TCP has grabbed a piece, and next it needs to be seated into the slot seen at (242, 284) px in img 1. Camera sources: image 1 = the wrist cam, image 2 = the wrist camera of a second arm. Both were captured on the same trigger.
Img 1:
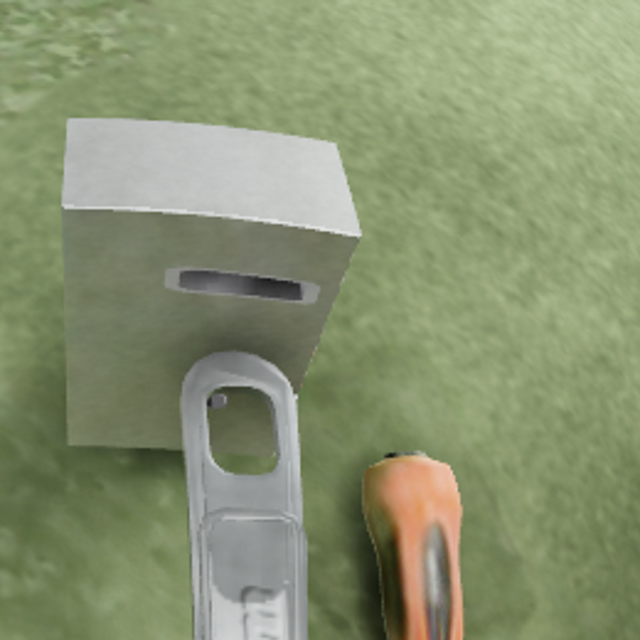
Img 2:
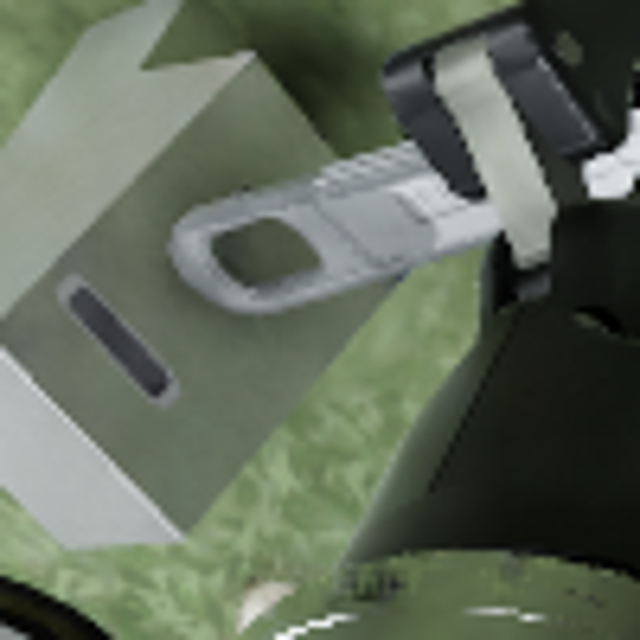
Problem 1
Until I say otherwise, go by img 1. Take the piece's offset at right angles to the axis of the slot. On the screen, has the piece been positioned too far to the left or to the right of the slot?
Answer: It has been positioned too far to the left.
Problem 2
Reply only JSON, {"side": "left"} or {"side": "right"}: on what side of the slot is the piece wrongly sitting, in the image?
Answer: {"side": "left"}
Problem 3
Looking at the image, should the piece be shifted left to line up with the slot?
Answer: No
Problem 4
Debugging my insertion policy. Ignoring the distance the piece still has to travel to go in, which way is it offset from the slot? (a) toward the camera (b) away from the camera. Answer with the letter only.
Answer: b
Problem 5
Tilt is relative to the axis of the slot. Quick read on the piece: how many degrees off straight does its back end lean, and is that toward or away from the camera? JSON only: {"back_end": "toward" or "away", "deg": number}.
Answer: {"back_end": "away", "deg": 11.3}
